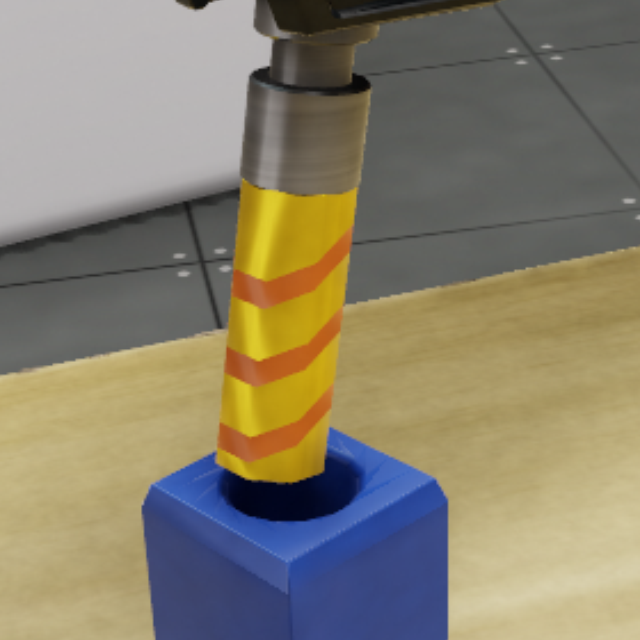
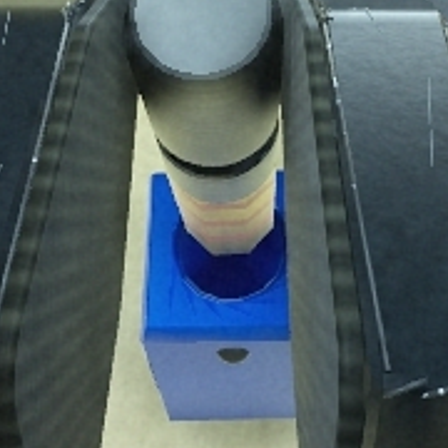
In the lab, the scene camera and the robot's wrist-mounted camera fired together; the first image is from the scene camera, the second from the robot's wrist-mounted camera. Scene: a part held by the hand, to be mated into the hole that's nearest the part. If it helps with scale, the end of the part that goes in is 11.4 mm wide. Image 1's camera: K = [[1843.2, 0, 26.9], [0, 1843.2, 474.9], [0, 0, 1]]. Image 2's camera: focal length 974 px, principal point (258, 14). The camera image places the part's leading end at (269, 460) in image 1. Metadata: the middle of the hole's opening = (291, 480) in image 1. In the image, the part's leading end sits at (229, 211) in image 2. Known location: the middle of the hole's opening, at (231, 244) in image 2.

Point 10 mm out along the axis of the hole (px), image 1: (287, 401)
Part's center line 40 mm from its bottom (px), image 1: (308, 91)
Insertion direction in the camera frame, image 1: [0.12, 0.84, 0.53]
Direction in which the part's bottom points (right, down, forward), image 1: [-0.04, 0.90, 0.42]
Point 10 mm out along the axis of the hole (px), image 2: (228, 214)
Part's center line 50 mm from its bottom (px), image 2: (211, 86)
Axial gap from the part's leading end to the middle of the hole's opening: 4.1 mm
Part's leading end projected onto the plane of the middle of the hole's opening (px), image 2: (230, 223)
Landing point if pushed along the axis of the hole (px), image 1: (271, 492)
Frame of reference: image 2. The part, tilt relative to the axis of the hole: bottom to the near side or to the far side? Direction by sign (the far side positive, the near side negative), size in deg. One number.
11
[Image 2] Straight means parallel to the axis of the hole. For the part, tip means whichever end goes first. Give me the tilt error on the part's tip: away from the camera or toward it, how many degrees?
Away from the camera, 11°
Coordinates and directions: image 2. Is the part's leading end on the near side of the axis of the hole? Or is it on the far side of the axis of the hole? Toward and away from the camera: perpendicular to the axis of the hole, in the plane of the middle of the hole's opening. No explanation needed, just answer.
Far side
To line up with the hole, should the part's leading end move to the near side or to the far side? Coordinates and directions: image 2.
Near side
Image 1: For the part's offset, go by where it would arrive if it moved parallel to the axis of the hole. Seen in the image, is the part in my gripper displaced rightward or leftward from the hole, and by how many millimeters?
Leftward, 2.3 mm
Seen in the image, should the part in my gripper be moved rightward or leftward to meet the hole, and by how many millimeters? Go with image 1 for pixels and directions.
Rightward, 2.3 mm
